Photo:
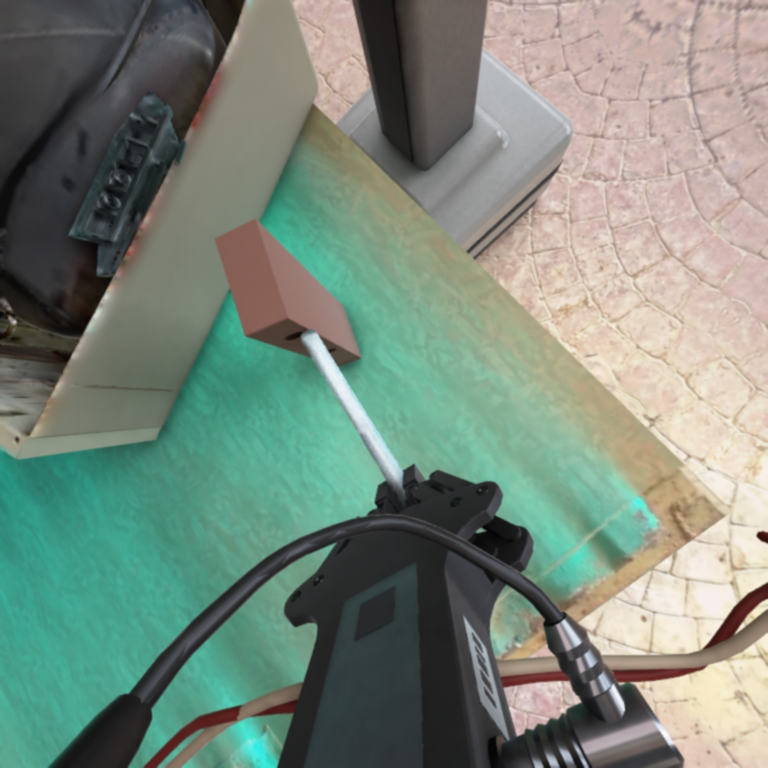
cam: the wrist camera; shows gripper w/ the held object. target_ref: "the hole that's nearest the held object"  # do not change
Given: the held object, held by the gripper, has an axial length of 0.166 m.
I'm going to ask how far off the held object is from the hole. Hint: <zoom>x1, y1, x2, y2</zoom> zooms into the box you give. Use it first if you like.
<zoom>250, 290, 350, 390</zoom>
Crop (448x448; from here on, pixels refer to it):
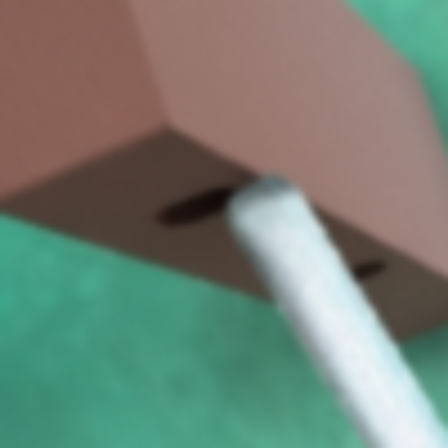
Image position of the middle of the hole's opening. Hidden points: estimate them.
(199, 207)
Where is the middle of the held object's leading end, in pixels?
(256, 193)
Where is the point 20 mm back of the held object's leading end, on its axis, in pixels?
(334, 320)
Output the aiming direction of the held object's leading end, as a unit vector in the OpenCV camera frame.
[-0.53, -0.84, 0.10]
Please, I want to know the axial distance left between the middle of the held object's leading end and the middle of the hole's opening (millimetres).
1.5
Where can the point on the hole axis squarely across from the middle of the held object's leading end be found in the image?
(202, 217)
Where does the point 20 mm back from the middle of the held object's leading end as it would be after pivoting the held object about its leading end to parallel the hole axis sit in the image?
(303, 335)
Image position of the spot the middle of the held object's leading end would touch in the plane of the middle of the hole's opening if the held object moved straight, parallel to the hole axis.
(252, 183)
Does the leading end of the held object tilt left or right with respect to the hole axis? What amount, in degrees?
12 deg left
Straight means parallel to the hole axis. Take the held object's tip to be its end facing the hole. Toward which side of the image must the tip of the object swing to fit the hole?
Right
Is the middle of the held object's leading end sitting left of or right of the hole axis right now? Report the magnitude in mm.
7.5 mm right
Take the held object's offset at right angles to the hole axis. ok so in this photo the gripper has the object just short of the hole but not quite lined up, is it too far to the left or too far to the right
too far to the right
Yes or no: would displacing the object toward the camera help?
No
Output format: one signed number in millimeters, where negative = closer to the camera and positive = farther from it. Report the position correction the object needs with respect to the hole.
3.5
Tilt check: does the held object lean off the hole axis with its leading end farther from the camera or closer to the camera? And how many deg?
2 deg farther
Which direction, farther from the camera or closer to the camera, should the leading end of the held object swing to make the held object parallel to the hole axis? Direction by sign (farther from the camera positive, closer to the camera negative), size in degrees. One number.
-2
